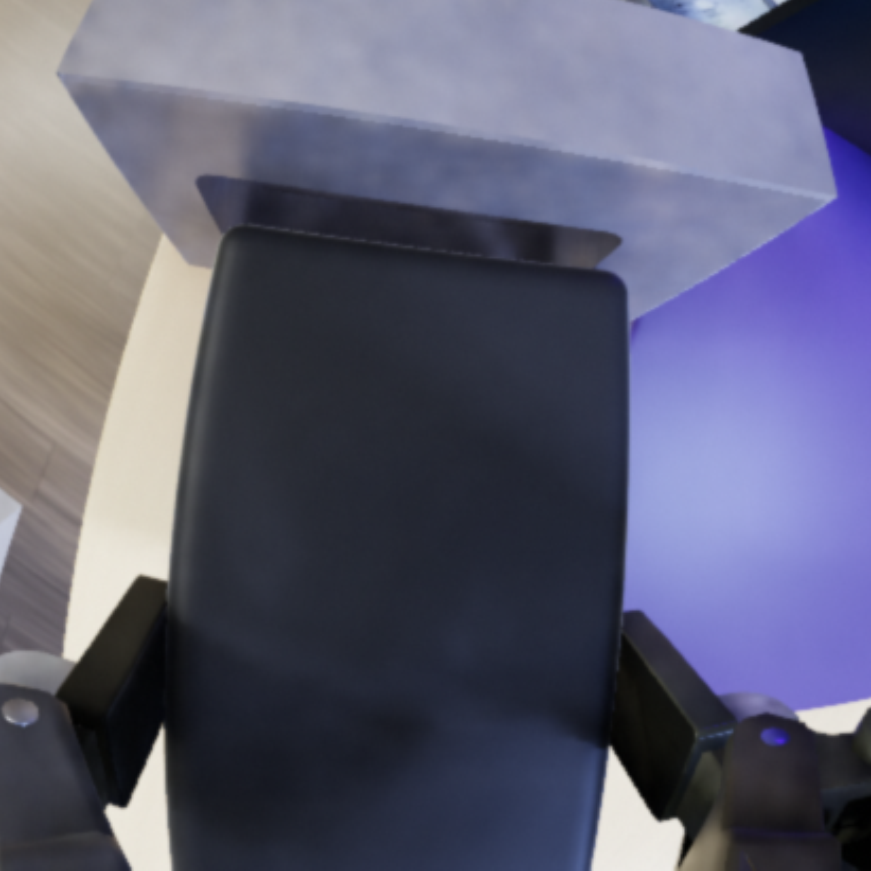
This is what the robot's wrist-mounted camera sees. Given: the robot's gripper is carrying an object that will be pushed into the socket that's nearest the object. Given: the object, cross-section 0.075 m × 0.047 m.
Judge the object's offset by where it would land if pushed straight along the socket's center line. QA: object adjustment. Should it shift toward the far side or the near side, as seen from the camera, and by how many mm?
Near side, 5.7 mm

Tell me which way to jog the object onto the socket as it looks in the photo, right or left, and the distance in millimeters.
Left, 4.1 millimeters

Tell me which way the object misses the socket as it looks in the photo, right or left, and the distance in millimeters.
Right, 4.1 millimeters

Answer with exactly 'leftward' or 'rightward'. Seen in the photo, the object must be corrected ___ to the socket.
leftward
